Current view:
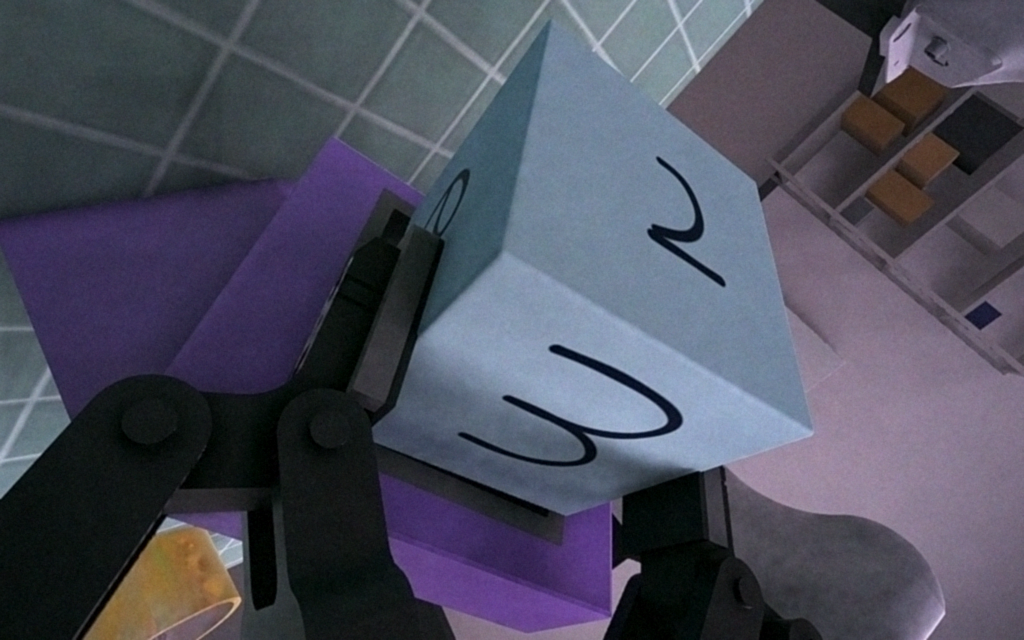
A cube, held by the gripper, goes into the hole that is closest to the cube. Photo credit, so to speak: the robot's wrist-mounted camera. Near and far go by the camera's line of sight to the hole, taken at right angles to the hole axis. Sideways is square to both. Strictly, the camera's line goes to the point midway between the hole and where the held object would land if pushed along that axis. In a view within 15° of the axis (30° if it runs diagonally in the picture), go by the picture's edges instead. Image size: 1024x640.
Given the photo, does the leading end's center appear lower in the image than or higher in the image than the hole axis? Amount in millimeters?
4.4 mm lower
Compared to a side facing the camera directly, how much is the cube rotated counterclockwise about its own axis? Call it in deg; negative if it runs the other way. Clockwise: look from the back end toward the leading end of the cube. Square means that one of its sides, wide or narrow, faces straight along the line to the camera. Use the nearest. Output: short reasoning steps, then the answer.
Across its leading end, its midline runs from [377, 303] to [575, 399]
Square to the camera, that would run from [411, 264] to [557, 446]
So it's rolled about 32° counterclockwise
So: +32
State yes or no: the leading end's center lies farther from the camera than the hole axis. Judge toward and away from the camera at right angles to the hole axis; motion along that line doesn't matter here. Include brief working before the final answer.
Leading end at [484, 355], hole at [464, 350]
Gap along the axis ≈ 3.7 mm
Pushed straight in, it lands at [476, 361]
Its miss has a component of 2.4 px farther from the camera
Scale that way ≈ 2.56 px/mm
Offset = 2.4 / 2.56 = 0.9 mm
So: Yes
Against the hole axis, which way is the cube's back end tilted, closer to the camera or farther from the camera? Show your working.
If it were straight, the cube would be seen about 45° from end-on
It's seen about 41° from end-on
Its back end leans 45 - 41 = 4° closer to the camera, so its leading end points farther from the camera
So: Closer
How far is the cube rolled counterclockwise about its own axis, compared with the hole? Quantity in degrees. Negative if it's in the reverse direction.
+1
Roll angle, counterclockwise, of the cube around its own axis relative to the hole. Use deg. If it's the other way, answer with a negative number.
+1
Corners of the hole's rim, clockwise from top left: [394, 207], [564, 313], [548, 518], [300, 411]
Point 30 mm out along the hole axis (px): [529, 294]
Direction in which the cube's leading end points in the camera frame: [-0.55, 0.46, 0.70]
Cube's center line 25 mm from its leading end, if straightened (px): [539, 310]
